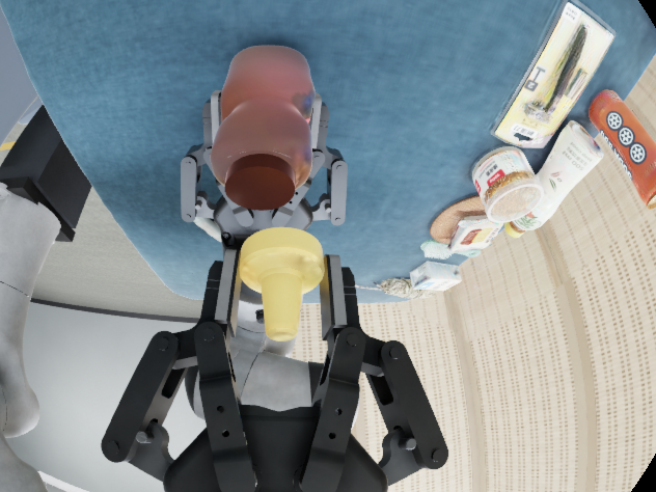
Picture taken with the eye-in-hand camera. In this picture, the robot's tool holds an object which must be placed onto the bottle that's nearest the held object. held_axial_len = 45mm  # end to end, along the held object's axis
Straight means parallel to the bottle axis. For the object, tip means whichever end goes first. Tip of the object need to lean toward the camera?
Yes

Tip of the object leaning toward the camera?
No

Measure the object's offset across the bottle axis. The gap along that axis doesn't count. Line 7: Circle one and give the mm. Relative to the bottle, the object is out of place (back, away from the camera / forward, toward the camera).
Back, away from the camera, 14.6 mm

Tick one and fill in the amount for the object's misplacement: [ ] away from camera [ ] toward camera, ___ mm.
Away from camera, 14.6 mm

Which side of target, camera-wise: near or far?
Far.

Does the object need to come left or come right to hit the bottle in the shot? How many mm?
Left, 12.2 mm

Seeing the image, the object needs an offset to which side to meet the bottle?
The left
